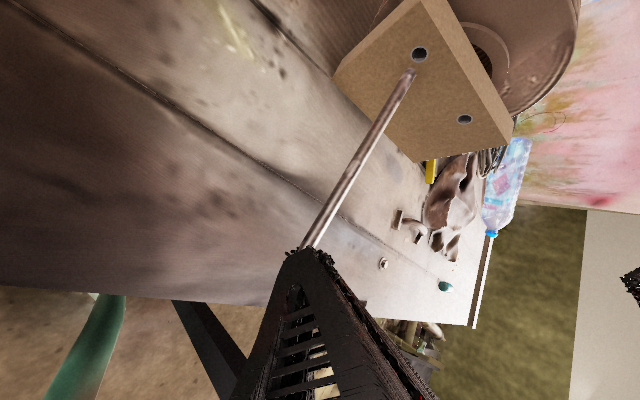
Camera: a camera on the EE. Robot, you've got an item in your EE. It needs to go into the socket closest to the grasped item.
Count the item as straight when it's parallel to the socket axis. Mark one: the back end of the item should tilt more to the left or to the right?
right
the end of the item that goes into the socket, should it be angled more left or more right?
left
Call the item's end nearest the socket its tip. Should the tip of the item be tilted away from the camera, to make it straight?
Yes
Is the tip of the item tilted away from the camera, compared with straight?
No
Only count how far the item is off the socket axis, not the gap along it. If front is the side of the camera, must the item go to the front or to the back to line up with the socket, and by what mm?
To the back, 3.6 mm.
